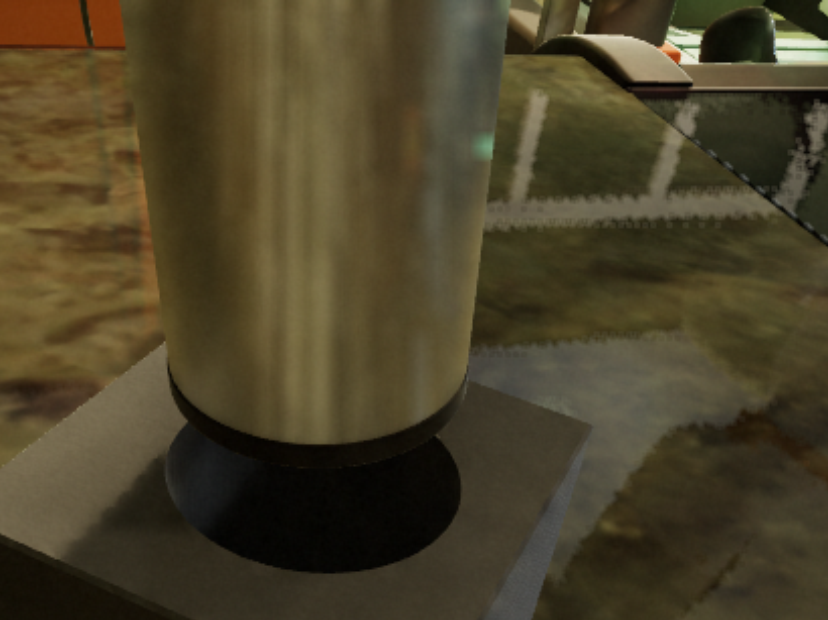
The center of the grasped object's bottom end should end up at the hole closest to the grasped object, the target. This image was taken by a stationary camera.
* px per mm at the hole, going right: 9.0
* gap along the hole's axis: 11 mm

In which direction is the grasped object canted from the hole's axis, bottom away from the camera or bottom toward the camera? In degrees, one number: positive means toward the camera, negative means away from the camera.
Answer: -3

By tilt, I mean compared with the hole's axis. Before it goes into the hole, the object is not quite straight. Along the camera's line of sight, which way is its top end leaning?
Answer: Toward the camera
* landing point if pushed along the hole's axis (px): (311, 458)
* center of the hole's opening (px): (315, 470)

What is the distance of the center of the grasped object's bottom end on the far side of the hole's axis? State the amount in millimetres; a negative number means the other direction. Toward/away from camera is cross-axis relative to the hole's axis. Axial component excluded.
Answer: 2

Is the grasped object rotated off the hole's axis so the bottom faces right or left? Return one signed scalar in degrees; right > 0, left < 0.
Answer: 5

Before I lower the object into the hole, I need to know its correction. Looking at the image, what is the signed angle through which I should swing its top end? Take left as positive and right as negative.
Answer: -5°
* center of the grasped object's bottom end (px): (319, 373)
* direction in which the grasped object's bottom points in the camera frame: [-0.04, 0.68, 0.73]
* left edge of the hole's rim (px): (166, 455)
